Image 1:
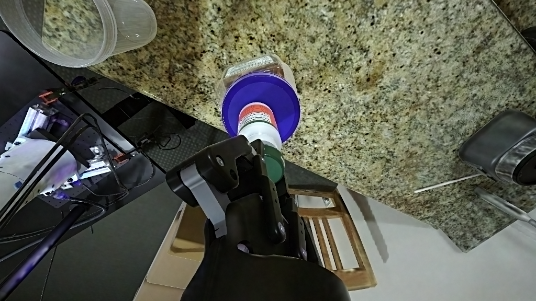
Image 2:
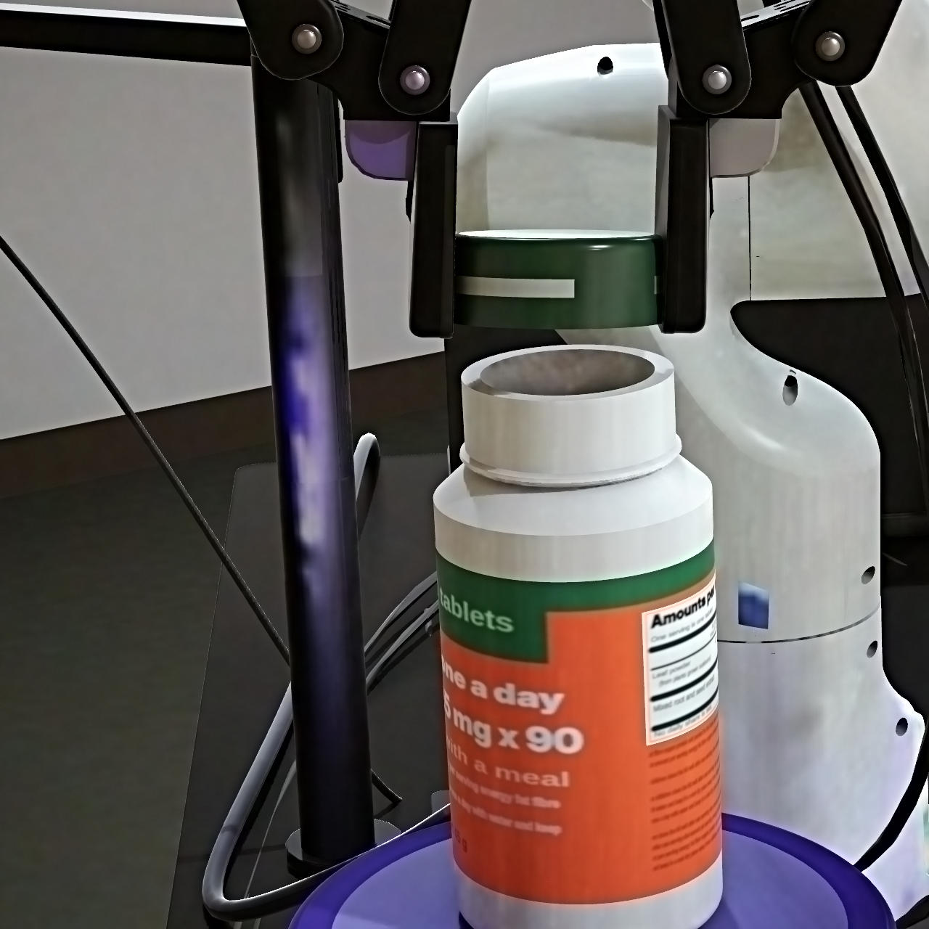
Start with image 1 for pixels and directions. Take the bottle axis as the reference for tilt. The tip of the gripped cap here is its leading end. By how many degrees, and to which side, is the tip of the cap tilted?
10.1° to the right
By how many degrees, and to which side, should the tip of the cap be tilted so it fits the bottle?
10.1° to the left
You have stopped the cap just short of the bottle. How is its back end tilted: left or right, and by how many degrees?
Left, 10.1°
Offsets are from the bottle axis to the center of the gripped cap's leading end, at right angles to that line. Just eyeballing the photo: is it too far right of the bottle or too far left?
It's too far right.
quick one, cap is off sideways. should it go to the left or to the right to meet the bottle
to the left
